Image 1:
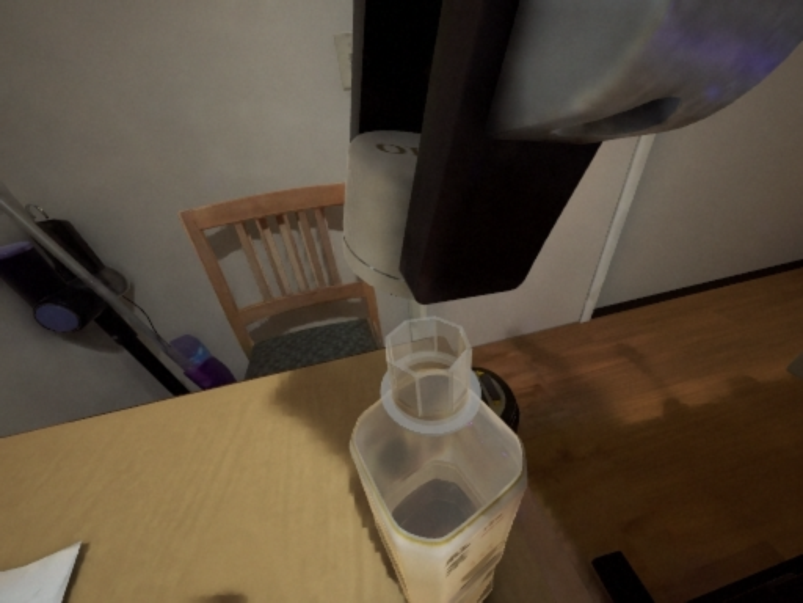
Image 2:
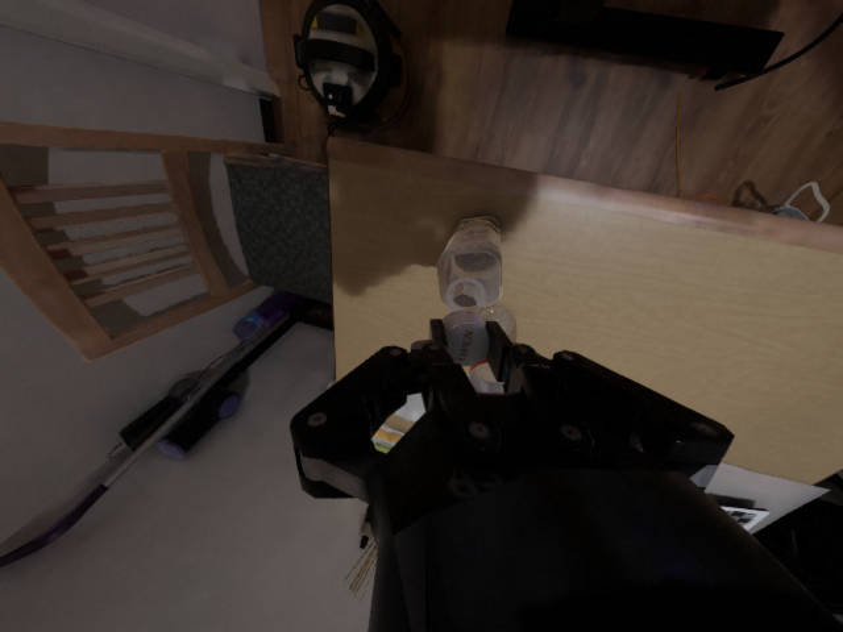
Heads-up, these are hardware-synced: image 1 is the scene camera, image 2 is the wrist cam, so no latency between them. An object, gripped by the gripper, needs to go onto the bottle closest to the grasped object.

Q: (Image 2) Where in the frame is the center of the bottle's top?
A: (463, 307)

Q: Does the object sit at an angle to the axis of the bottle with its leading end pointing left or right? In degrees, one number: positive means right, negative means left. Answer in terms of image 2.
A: -12

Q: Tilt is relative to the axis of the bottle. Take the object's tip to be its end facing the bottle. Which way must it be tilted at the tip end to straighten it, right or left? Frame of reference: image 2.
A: right

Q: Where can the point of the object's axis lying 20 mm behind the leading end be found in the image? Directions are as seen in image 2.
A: (465, 344)

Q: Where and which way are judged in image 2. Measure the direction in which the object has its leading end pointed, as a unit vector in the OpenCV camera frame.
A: [0.00, -0.35, 0.94]

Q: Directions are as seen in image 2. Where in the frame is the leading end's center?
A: (460, 331)

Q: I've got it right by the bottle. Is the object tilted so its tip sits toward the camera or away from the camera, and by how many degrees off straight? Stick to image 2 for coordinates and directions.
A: Tip away from the camera, 11°

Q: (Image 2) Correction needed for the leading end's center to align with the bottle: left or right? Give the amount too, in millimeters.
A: Left, 2 mm

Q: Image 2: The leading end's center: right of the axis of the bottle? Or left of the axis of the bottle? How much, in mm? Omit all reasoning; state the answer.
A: Right, 2 mm

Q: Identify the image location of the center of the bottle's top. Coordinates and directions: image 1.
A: (426, 343)

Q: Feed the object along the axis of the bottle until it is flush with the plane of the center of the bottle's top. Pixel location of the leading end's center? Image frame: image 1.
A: (420, 348)

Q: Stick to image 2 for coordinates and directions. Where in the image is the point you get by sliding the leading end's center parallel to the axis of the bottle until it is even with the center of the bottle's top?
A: (464, 310)

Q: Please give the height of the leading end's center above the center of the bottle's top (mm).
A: 29 mm

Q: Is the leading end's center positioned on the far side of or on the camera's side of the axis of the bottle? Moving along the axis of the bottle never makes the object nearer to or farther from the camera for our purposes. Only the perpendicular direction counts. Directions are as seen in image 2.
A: Far side

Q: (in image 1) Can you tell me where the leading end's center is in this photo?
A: (412, 254)
